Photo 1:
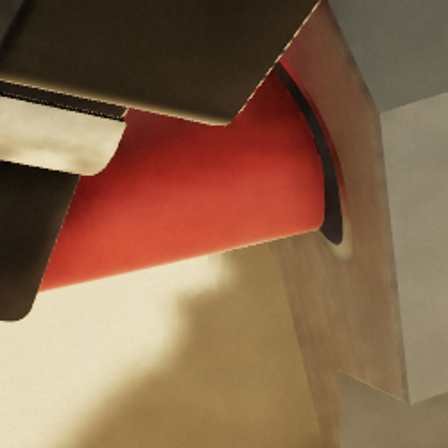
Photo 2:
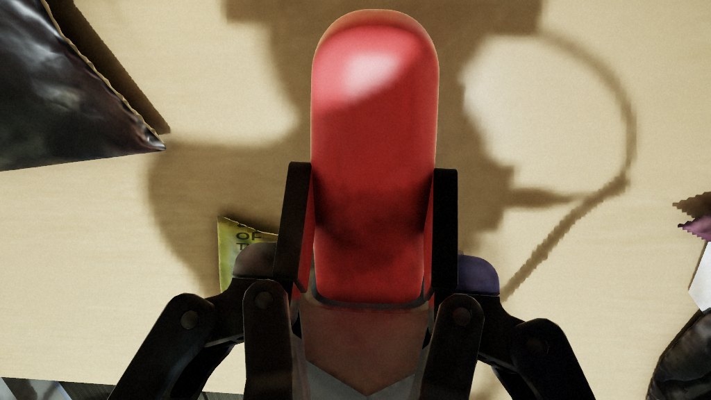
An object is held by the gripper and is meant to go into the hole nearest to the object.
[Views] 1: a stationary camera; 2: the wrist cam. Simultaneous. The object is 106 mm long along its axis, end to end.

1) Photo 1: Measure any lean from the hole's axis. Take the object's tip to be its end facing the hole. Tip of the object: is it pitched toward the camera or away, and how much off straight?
Away, 4°
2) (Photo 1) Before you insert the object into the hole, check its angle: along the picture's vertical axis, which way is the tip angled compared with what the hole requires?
Down
